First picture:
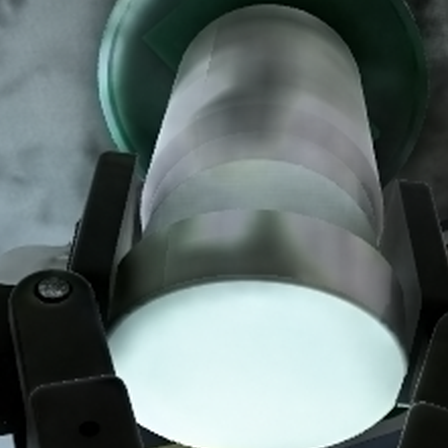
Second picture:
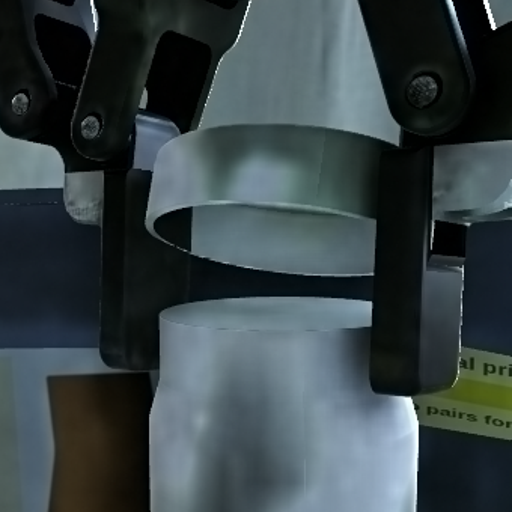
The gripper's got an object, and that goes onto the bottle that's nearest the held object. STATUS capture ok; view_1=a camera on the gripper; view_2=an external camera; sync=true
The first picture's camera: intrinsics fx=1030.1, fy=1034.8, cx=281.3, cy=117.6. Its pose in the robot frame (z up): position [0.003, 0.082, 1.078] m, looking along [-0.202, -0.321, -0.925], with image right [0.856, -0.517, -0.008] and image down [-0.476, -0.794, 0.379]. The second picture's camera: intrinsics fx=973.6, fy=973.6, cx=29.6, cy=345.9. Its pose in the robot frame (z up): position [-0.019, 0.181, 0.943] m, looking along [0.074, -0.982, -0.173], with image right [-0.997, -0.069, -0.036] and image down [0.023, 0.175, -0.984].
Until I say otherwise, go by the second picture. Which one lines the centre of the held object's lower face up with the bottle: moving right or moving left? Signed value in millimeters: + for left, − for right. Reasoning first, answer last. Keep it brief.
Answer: Leading end at (282,242), bottle at (279,311)
Gap along the axis ≈ 12.4 mm
Pushed straight on, it lands at (281,311)
Its miss has a component of 1.9 px right
Scale that way ≈ 5.69 px/mm
Offset = 1.9 / 5.69 = 0.3 mm
=> 0.3
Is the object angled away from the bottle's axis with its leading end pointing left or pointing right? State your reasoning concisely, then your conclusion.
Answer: Leading end at (282,242)
10 mm back along its center line: (290,189)
If it were straight, that would be at (282,186)
The difference has a component of 7.3 px right
At about 5.78 px/mm, that's 7.3 / 5.78 = 1.3 mm
Its rear end leans asin(1.3 / 10) = 7° that way, so its leading end points left
=> left
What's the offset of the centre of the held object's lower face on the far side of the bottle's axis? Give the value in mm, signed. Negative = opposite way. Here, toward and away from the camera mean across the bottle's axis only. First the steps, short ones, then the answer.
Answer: The second picture: leading end at (282,242), bottle at (279,311)
The first picture: leading end at (256,309), bottle at (259,269)
Let g be the gap along the axis, d the offset away from the second picture's camera, and s the offset to the right in the second picture
s ≈ 0.3 mm
In the second picture it looks 12.3 mm out along the axis: 0.99 g + 0.14 d = 12.3
In the first picture it looks 6.5 mm out along the axis: 0.51 g + 0.79 d + 0.35 s = 6.5
Solving: g = 12.4 mm, d = 0.1 mm
=> 0.1
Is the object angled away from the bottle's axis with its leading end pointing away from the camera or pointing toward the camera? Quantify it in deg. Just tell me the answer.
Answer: toward, 19°
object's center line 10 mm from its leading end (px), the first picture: (254,359)
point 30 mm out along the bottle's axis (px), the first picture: (254,371)
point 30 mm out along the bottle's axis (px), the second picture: (281,142)
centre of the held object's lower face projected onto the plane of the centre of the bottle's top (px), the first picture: (258,270)
